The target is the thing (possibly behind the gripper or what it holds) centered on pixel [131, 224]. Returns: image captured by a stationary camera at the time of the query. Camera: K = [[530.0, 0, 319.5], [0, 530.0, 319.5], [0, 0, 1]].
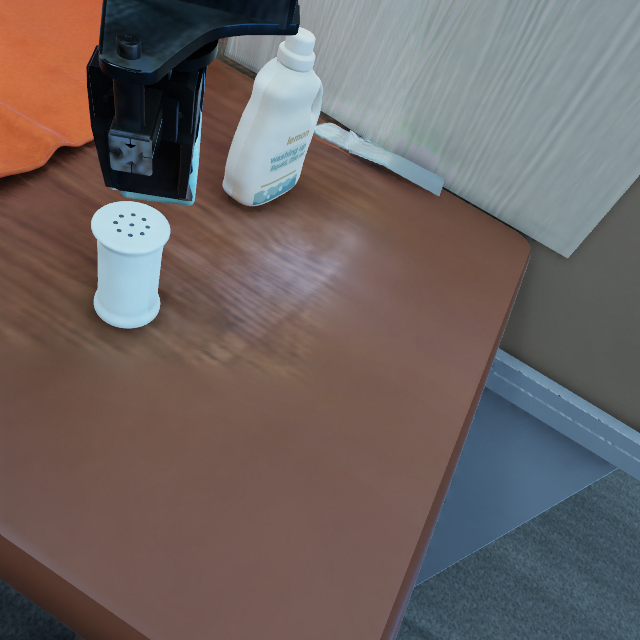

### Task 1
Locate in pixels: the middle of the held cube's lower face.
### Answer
(161, 181)
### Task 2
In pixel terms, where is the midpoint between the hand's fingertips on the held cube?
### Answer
(157, 171)
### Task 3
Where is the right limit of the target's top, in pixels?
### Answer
(170, 229)
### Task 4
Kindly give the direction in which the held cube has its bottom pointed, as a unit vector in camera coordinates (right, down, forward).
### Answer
[-0.23, 0.60, 0.77]
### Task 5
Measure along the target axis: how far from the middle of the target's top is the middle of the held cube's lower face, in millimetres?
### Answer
24.9 mm
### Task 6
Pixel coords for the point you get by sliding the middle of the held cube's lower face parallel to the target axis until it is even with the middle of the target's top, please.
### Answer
(156, 232)
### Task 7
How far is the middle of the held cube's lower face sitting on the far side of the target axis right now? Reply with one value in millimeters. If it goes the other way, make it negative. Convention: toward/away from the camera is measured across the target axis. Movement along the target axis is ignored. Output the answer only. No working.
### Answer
-2.4
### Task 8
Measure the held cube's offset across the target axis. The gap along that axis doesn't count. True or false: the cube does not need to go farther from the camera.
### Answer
False
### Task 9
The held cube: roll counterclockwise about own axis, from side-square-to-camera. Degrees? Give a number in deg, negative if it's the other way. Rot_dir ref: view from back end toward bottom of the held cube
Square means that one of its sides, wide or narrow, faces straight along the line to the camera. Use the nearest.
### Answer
-6
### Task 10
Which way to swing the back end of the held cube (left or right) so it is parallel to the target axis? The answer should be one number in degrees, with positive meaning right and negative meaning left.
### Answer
+4
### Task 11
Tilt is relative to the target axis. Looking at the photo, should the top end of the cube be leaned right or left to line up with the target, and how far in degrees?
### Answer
Right, 4°
